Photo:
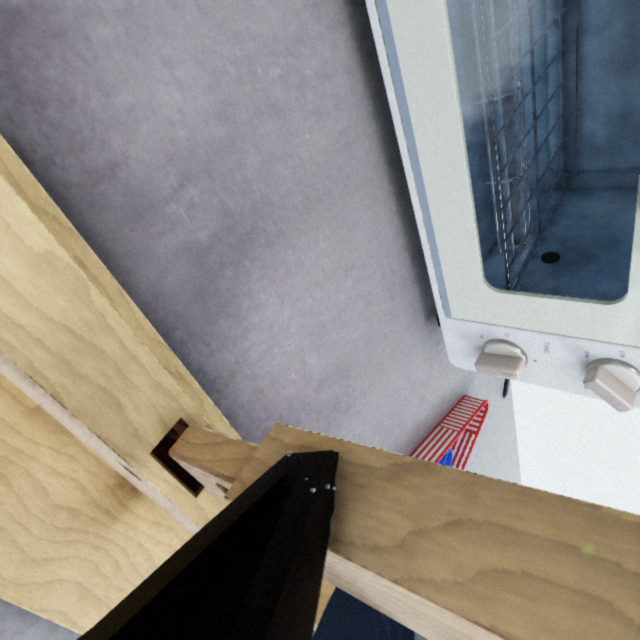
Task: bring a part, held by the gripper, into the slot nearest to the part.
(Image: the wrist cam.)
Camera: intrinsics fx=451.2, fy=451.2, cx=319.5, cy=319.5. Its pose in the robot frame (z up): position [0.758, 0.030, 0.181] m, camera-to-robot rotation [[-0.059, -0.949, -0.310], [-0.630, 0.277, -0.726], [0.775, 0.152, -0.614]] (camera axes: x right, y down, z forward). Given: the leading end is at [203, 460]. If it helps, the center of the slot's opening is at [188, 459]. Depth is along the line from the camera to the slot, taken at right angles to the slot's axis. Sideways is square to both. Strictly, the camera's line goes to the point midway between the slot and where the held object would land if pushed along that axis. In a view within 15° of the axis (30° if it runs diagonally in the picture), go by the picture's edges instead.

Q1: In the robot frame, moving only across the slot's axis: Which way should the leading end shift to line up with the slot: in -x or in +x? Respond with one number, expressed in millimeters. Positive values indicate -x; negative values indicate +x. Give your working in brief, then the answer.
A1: Move down in the image ≈ 1.7 mm, along [-0.62, 0.78, 0.00]
Move away from the camera ≈ 0.0 mm, along [-0.78, -0.62, 0.00]
x: 1.7 × -0.62 + 0.0 × -0.78 = -1.1 mm
=> 1.1
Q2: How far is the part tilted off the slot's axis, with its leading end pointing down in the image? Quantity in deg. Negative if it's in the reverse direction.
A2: 3
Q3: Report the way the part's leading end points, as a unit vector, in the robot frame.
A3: [-0.18, -0.07, -0.98]
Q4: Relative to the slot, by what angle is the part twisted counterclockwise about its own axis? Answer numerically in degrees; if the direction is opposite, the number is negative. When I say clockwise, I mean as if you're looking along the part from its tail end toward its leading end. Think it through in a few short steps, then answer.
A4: Across its leading end, its midline runs from [191, 475] to [214, 445]
Matched to the slot, that would run from [191, 475] to [215, 445]
So it's rolled about 1° counterclockwise
=> 1
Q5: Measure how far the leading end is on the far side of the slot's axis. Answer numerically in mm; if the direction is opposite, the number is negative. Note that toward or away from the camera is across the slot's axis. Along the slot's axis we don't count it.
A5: 0.0
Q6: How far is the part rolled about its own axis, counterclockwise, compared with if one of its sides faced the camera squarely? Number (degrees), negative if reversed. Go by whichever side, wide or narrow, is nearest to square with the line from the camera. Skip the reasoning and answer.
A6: -15
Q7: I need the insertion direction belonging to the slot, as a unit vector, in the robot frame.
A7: [0.00, 0.00, -1.00]
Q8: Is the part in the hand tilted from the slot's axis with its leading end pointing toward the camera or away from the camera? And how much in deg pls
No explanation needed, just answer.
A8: away, 11°
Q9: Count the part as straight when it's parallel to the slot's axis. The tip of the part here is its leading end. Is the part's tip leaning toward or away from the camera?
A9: It's leaning away from the camera.
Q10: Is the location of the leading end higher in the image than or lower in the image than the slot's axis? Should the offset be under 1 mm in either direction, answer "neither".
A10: higher
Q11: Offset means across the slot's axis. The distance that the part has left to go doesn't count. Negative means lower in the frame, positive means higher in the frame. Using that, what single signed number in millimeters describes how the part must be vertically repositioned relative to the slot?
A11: -1.7 mm
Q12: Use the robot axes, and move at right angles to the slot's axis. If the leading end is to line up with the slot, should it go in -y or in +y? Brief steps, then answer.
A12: Move down in the image ≈ 1.7 mm, along [-0.62, 0.78, 0.00]
Move away from the camera ≈ 0.0 mm, along [-0.78, -0.62, 0.00]
y: 1.7 × 0.78 + 0.0 × -0.62 = 1.3 mm
=> +y
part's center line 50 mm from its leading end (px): [335, 516]
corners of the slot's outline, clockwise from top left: [181, 419], [221, 464], [196, 496], [151, 453]
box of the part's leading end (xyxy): [164, 421, 237, 497]
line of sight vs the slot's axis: 43°
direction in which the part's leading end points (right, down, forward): [-0.70, 0.00, 0.71]
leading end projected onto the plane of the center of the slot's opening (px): [192, 453]
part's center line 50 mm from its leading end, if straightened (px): [351, 542]
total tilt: 11°
